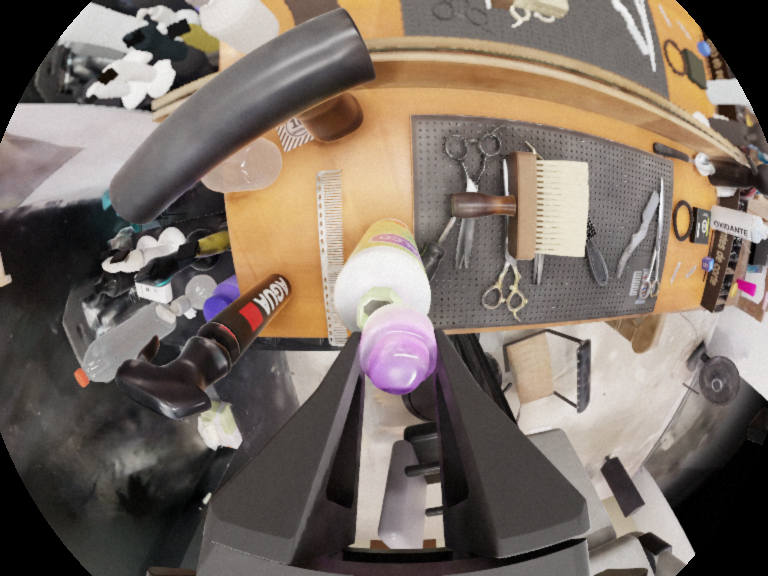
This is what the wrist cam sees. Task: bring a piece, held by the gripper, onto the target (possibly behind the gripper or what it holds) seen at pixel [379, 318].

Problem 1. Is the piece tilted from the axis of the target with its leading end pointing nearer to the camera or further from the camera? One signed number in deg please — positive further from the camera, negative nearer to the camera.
0.4

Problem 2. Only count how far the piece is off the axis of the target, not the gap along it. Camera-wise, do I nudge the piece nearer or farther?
farther

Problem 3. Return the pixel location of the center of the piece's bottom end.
(398, 334)

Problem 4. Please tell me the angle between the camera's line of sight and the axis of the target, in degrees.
26.4 degrees

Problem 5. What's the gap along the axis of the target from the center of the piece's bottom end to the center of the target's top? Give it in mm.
20.3 mm

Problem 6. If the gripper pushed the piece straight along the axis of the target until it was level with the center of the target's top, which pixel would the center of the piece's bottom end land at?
(398, 312)

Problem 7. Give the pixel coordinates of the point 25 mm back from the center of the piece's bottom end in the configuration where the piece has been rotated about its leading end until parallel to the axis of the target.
(398, 373)
